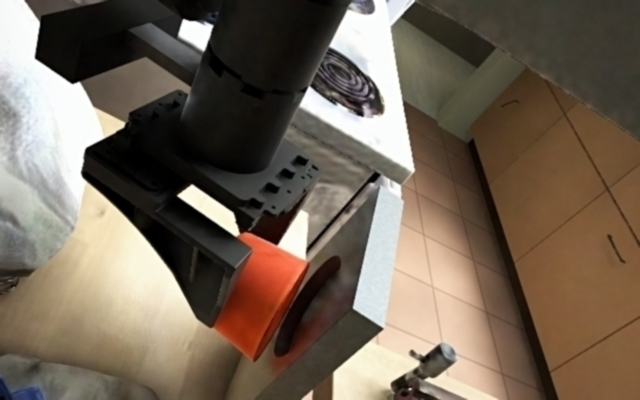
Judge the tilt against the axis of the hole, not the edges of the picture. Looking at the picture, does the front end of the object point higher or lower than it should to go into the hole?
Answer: higher

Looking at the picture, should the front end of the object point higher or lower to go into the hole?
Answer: lower

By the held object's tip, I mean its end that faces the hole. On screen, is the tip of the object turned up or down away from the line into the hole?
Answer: up

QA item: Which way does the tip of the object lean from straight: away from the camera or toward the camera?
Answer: The tip leans 16° toward the camera.

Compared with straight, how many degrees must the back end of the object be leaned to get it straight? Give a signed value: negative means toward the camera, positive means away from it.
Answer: -16°

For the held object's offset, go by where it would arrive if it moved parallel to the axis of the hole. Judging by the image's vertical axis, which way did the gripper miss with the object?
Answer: Down

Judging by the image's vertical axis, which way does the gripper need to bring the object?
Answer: Up

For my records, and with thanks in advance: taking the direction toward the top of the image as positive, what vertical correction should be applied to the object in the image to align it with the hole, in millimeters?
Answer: +12.0 mm
